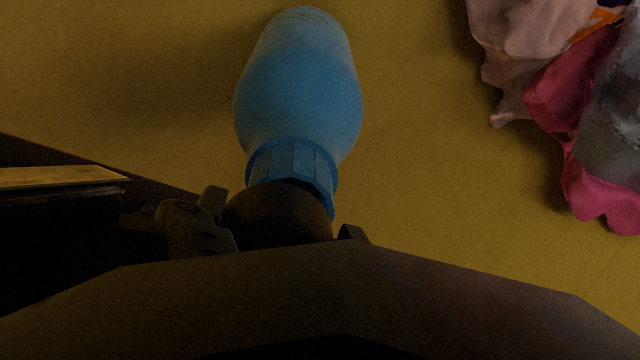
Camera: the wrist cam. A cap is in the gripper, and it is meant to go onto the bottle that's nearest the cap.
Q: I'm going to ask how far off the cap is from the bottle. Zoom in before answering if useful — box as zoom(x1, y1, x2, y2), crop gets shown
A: zoom(190, 120, 390, 320)
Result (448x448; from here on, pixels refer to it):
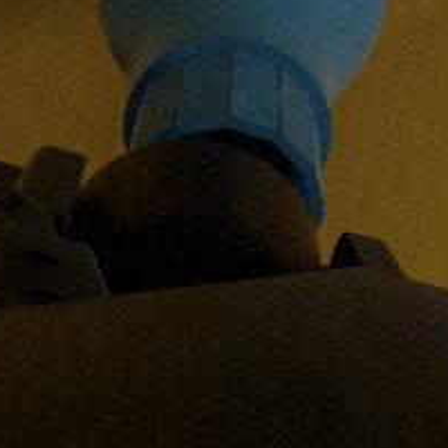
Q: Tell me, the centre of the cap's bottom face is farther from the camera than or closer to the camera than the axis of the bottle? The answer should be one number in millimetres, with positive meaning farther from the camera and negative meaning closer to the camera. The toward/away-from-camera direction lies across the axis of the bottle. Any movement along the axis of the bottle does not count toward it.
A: -0.2
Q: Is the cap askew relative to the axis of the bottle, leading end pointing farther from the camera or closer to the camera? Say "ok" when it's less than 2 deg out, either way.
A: Farther
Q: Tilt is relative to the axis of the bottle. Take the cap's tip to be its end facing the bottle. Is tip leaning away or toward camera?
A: away
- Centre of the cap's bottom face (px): (189, 259)
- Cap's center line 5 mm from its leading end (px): (187, 275)
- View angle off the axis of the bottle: 31 deg
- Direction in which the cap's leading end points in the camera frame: [-0.03, -0.36, 0.93]
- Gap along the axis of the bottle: 15.4 mm
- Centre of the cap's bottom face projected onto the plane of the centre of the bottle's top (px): (195, 204)
